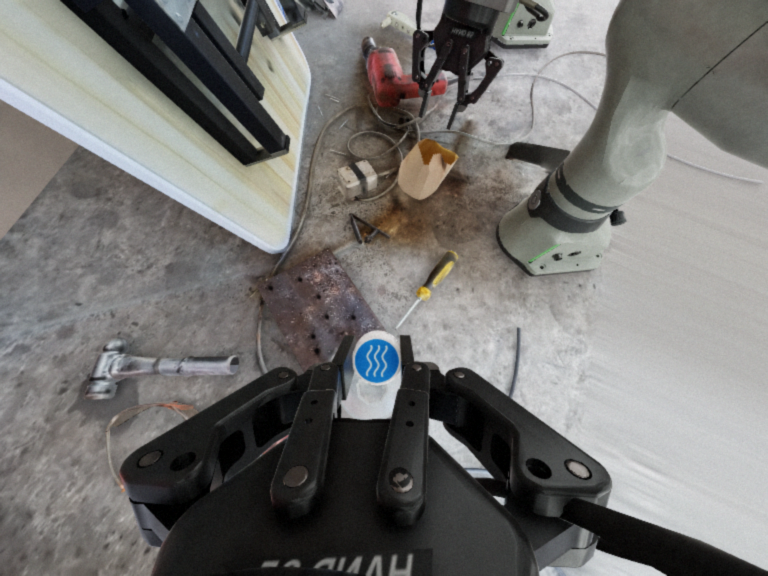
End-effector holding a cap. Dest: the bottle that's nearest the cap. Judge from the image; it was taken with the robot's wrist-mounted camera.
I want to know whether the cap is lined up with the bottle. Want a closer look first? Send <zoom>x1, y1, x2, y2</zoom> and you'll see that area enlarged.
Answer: <zoom>330, 300, 460, 430</zoom>
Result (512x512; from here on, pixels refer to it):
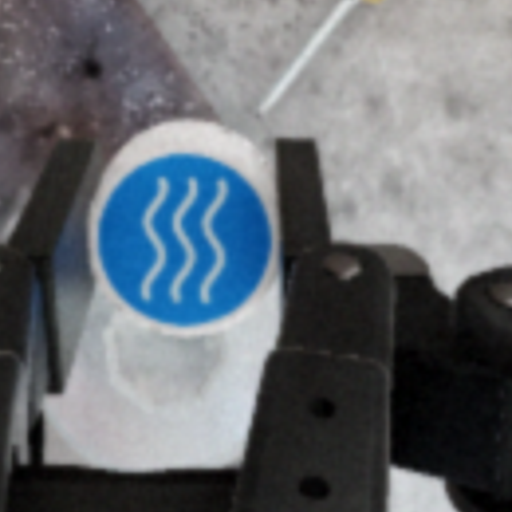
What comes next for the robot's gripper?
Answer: Tilt the cap's tail end 5° to the right and 19° toward the top of the picture, pivoting on its leading end. Move the cap 3 mm to the left and 23 mm toward the bottom of the picture. Then guide it straight on.
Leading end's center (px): (189, 214)
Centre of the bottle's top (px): (166, 345)
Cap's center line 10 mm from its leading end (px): (185, 232)
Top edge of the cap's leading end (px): (188, 119)
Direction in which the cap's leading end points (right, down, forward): [0.04, -0.01, 1.00]
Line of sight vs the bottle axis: 3°
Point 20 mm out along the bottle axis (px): (166, 352)
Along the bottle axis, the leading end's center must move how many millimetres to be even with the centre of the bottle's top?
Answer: Hard to tell when looking along the axis: roughly 29 to 52 mm. A side view would help.
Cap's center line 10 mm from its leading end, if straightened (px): (191, 210)
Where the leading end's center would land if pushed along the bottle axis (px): (182, 229)
